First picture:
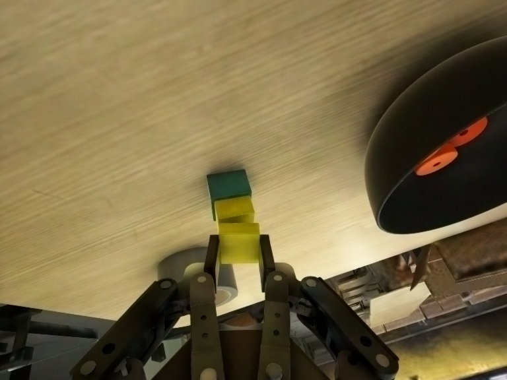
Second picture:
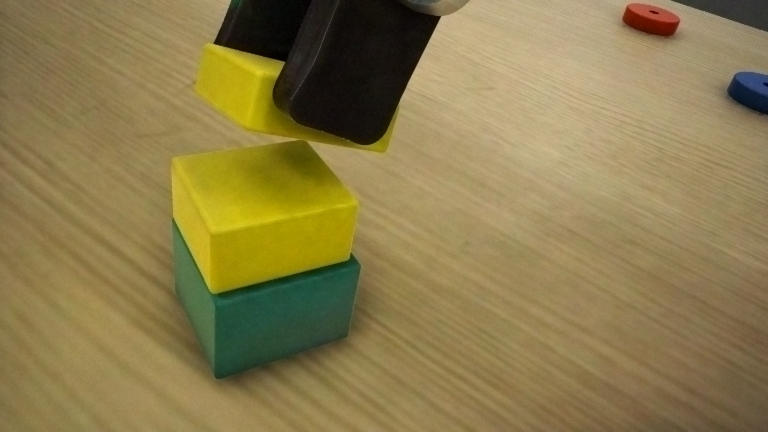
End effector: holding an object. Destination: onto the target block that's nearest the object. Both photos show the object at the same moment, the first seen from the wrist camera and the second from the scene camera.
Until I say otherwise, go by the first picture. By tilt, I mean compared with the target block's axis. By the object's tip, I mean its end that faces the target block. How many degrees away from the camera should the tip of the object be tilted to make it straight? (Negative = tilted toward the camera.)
-18°
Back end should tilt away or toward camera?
away
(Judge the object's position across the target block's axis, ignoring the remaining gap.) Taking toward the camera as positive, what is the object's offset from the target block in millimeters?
5 mm
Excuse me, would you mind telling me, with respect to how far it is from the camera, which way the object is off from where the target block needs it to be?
Too near the camera
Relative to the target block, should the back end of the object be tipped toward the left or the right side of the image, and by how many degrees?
Toward the right side, 10 degrees
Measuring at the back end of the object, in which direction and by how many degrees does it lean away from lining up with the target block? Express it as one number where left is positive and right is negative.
+10°
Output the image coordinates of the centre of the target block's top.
[236, 226]
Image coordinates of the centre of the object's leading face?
[239, 238]
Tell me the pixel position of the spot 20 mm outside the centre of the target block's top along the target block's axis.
[242, 250]
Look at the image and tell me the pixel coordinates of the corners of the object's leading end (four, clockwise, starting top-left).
[219, 222], [259, 222], [257, 252], [221, 252]
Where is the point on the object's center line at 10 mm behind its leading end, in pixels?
[239, 248]
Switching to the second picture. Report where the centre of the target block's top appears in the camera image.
[264, 178]
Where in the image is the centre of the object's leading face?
[289, 124]
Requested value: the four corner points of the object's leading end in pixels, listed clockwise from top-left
[191, 93], [322, 118], [387, 155], [243, 131]
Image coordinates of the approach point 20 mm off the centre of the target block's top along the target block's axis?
[269, 93]
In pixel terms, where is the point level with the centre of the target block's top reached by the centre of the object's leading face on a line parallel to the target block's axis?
[285, 173]
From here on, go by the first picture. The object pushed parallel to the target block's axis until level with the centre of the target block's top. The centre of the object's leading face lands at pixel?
[236, 223]
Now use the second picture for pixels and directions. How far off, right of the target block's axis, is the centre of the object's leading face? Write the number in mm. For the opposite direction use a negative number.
4
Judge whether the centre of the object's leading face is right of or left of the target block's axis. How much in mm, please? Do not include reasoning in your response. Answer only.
4 mm right
